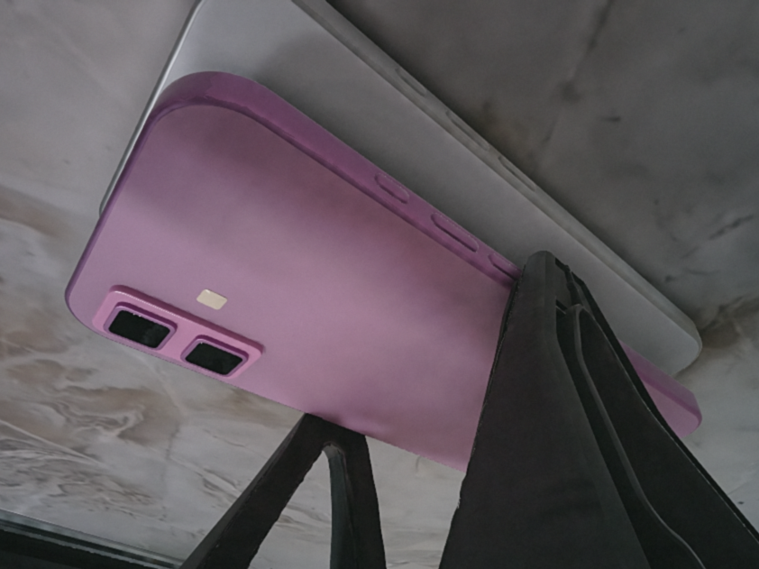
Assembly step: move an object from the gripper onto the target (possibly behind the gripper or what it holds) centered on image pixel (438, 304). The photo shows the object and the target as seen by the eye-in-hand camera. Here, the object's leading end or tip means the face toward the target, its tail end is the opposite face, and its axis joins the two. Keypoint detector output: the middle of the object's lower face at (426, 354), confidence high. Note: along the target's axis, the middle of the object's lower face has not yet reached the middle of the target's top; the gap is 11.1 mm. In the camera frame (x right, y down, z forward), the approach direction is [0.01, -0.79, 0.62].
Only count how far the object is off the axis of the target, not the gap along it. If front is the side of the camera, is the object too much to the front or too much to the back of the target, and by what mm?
Too much to the back, 6.2 mm.
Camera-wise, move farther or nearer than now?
Nearer
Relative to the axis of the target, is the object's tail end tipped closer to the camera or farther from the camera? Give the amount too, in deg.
Farther, 3°
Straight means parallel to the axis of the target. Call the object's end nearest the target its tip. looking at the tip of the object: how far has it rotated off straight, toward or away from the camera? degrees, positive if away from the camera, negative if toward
-3°
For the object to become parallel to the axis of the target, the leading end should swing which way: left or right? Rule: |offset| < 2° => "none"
none
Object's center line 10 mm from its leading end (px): (425, 389)
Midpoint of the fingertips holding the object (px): (425, 353)
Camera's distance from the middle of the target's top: 13.2 cm
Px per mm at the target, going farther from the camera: 2.7
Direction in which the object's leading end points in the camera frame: [0.03, -0.82, 0.57]
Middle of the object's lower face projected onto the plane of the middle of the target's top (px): (425, 320)
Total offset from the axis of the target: 7.0 mm
